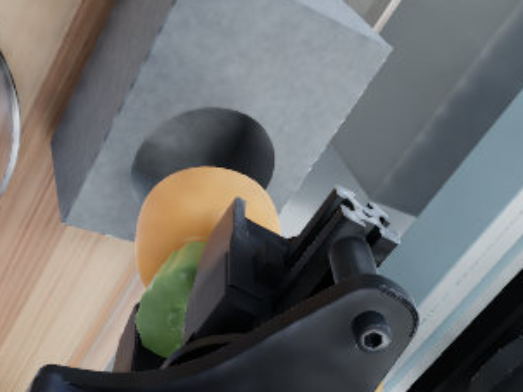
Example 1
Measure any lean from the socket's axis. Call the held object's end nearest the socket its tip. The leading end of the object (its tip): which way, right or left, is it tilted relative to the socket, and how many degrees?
Right, 11°

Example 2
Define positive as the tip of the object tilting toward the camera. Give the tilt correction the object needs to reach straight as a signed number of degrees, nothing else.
11

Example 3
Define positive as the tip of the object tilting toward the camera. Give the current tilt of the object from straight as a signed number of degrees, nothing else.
-11

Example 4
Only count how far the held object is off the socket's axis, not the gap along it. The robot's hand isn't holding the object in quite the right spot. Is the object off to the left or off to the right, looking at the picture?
It's off to the left.

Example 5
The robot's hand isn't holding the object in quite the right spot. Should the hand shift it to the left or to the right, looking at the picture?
It should shift it to the right.

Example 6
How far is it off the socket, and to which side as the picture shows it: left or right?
4.6 mm to the left
